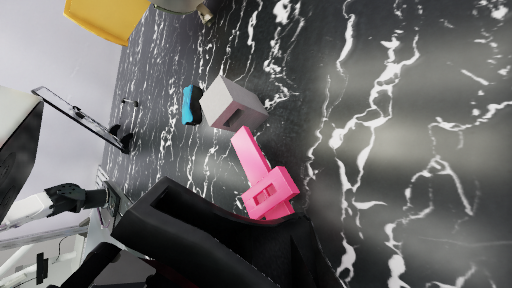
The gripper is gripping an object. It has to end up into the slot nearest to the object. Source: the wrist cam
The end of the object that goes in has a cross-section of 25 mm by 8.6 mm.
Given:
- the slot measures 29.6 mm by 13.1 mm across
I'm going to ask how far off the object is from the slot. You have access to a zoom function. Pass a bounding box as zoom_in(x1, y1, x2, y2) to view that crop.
zoom_in(190, 100, 310, 220)
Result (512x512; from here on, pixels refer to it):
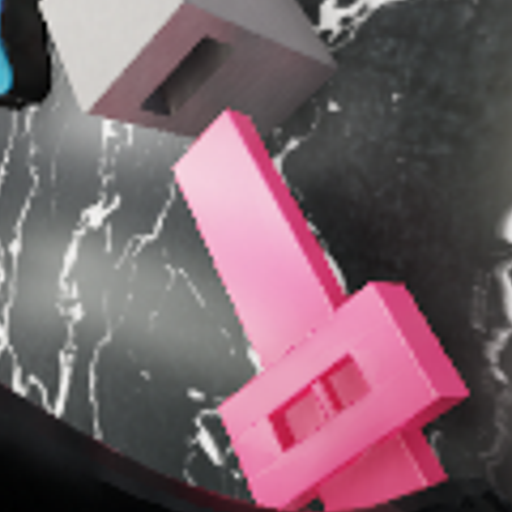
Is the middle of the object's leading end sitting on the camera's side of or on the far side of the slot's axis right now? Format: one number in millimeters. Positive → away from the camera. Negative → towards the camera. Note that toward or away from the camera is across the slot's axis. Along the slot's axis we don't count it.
+9.4
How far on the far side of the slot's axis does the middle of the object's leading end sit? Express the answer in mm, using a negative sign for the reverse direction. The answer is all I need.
+9.4
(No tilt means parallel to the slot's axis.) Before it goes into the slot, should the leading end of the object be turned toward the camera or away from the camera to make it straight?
toward
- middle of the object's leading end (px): (209, 141)
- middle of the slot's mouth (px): (187, 78)
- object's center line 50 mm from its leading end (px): (284, 292)
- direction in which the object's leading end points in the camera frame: [-0.41, -0.76, 0.50]
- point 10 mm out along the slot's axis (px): (201, 106)
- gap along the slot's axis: 15.4 mm
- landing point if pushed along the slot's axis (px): (188, 100)
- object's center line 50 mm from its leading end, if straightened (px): (286, 298)
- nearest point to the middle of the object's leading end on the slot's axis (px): (208, 121)
